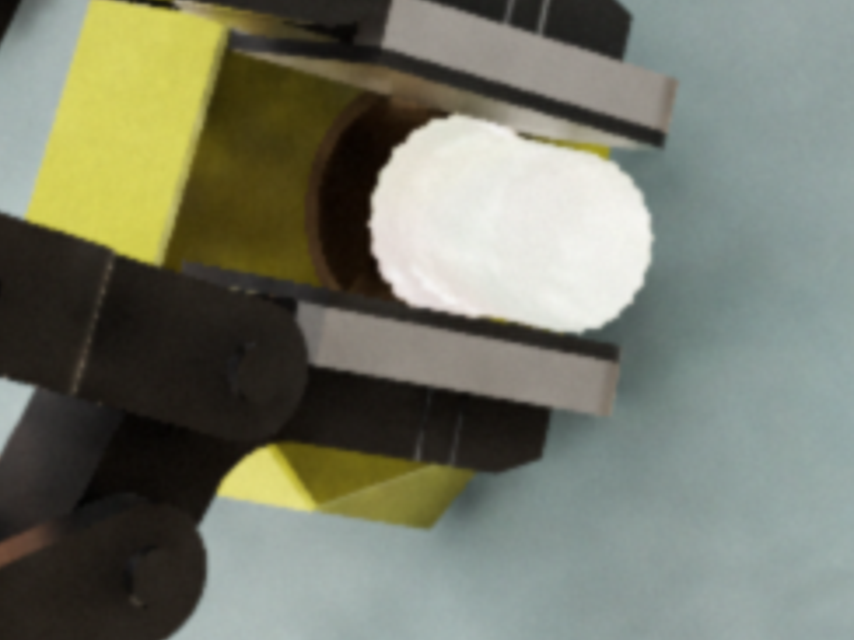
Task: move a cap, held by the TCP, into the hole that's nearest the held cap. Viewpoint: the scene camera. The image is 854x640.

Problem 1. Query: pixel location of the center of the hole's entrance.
(399, 207)
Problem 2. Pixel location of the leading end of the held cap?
(451, 215)
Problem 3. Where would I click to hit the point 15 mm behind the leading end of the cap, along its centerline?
(537, 228)
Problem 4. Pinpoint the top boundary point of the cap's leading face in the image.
(461, 112)
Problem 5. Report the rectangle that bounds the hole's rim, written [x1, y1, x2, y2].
[317, 97, 476, 316]
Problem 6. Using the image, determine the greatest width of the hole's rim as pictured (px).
220
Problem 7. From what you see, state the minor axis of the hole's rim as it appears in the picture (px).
158
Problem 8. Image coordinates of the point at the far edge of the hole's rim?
(478, 212)
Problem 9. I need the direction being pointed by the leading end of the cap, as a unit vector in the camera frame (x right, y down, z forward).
[-0.53, -0.07, 0.85]
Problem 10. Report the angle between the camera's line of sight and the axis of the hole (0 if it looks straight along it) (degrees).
43
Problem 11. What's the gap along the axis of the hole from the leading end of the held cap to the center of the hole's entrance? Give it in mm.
4.2 mm
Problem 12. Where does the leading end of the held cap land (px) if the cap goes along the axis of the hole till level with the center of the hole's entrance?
(422, 213)
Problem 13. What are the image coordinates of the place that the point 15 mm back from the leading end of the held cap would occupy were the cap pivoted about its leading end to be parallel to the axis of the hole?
(561, 223)
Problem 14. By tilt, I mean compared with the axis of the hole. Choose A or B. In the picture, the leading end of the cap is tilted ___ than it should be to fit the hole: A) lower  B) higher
B
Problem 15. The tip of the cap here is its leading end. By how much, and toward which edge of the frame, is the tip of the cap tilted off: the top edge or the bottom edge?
3° toward the top edge
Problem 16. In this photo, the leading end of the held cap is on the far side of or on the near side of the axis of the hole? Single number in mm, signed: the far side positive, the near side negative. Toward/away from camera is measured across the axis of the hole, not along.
3.1
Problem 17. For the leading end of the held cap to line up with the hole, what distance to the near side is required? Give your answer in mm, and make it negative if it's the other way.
3.1
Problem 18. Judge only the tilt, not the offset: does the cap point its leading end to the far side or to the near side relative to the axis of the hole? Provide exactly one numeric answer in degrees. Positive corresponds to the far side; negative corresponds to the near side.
11
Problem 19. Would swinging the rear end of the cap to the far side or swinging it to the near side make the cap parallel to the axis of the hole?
Far side
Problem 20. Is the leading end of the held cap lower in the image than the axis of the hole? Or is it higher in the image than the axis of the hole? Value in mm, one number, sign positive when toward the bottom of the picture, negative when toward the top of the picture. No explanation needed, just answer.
0.5
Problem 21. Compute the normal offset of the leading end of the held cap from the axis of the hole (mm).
3.1
